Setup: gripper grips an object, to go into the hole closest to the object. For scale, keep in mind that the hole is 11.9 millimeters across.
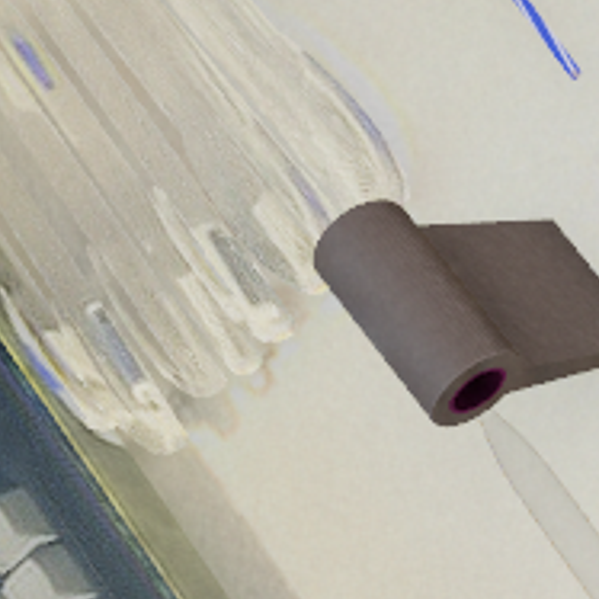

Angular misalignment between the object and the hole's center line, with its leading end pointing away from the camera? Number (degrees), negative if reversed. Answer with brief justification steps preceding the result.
If it were straight, the object would be seen about 68° from end-on
It's seen about 57° from end-on
Its tail end leans 68 - 57 = 11° closer to the camera, so its leading end points farther from the camera
Answer: 11
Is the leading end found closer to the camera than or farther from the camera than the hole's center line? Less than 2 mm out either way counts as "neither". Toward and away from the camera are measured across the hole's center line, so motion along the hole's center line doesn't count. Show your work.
Leading end at (485, 413), hole at (478, 390)
Gap along the axis ≈ 2.5 mm
Pushed straight in, it lands at (478, 404)
Its miss has a component of 11.0 px farther from the camera
Scale that way ≈ 2.03 px/mm
Offset = 11.0 / 2.03 = 5.4 mm
Answer: farther
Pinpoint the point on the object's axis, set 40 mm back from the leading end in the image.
(589, 559)
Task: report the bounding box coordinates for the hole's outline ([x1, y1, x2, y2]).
[453, 370, 502, 410]
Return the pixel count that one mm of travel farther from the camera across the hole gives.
2.1
